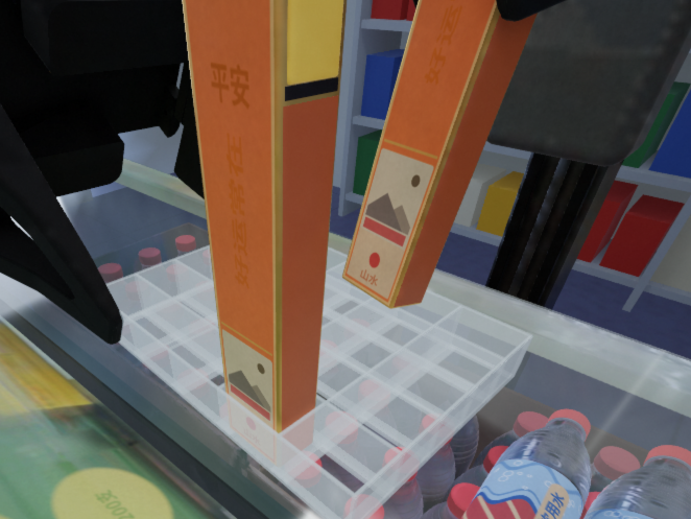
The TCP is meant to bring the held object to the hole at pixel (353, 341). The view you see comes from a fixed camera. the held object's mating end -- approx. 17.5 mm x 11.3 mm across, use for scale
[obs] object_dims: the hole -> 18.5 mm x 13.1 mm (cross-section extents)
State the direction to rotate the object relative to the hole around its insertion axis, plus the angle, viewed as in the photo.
counterclockwise, 9°
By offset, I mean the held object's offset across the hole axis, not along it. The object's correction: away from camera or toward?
Toward the camera.
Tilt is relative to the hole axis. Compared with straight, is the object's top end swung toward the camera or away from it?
The top end is swung away from the camera.
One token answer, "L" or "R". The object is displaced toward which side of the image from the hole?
R
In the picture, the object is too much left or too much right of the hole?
Too much right
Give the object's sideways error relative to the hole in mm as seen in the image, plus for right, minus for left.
+5 mm
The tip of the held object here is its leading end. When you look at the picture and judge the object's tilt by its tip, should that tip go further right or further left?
The tip should go further right.
